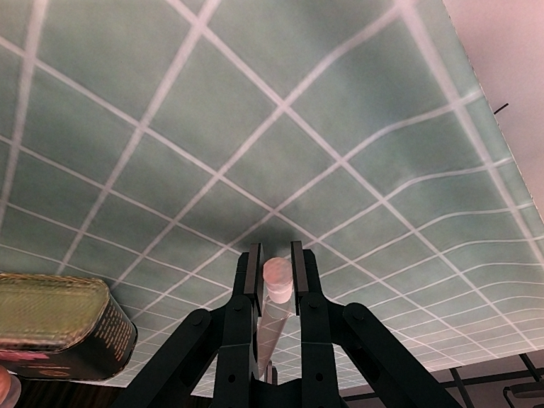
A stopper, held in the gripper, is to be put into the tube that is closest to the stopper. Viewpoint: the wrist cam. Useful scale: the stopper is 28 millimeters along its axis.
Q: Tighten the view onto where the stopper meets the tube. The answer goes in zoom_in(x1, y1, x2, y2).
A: zoom_in(230, 250, 330, 350)
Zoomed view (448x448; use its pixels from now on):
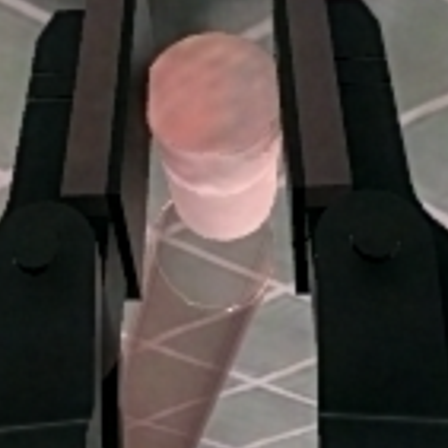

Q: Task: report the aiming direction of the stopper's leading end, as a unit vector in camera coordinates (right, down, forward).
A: [0.08, 0.76, 0.65]

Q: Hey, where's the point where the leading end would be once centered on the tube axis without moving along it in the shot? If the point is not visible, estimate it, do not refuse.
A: (216, 236)

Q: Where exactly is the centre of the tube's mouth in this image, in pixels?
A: (213, 244)

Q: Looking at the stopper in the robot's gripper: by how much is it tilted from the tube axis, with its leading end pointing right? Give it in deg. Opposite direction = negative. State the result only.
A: 12

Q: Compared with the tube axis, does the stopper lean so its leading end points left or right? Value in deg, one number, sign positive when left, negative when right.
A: -12

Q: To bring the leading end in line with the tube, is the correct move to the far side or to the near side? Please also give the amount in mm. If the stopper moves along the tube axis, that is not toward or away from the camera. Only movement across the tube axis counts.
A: Near side, 7.0 mm

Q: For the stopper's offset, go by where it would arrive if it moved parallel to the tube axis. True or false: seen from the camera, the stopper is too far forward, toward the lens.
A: False

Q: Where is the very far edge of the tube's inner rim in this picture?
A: (231, 191)

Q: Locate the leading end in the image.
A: (223, 192)

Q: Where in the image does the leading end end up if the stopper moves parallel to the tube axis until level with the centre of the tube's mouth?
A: (221, 200)
